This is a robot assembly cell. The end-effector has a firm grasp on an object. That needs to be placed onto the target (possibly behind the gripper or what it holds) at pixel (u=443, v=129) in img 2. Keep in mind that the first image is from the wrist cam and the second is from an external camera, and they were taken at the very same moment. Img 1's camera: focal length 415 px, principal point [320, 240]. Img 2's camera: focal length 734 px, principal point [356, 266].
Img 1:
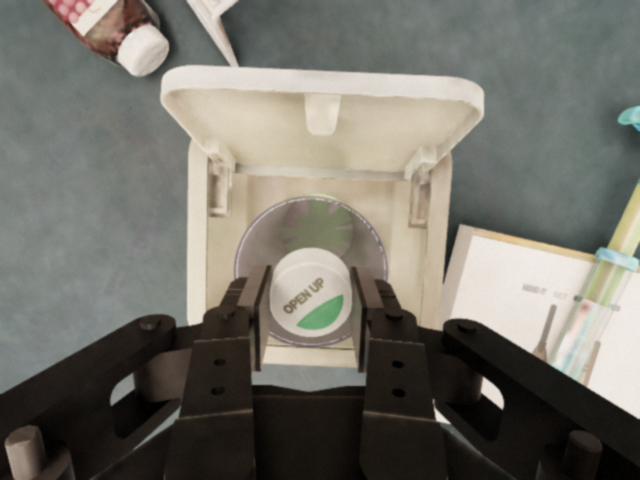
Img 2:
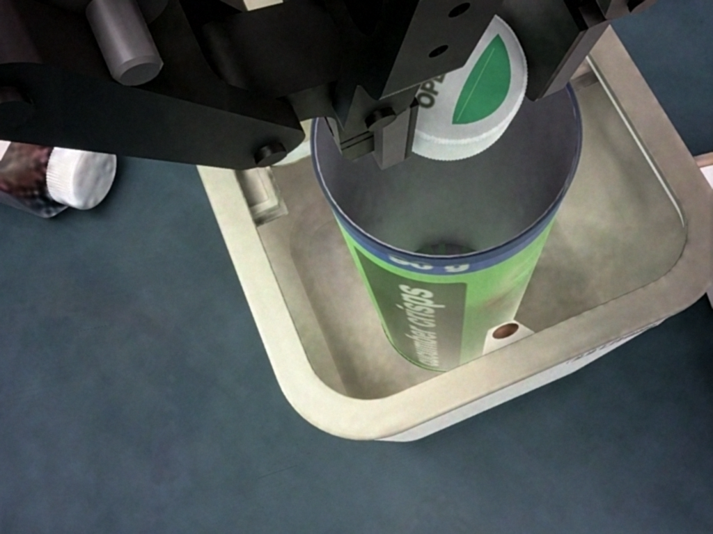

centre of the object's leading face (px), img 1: [311, 284]
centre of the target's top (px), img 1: [310, 273]
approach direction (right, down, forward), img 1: [0.01, -0.12, 0.99]
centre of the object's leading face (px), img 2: [446, 92]
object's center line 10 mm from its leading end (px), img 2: [452, 77]
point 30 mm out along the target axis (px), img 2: [442, 64]
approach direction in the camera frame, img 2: [0.12, 0.27, 0.95]
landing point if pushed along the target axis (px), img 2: [446, 129]
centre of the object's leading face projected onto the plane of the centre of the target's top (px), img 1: [312, 275]
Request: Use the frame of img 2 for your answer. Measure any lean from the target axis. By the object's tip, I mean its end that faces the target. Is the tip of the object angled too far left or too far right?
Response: Too far left
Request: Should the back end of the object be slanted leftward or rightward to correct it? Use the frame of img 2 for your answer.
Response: It should be slanted leftward.
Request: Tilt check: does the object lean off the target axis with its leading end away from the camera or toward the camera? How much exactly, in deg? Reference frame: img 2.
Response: away, 11°
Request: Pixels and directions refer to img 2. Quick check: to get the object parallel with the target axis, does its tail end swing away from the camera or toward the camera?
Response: away
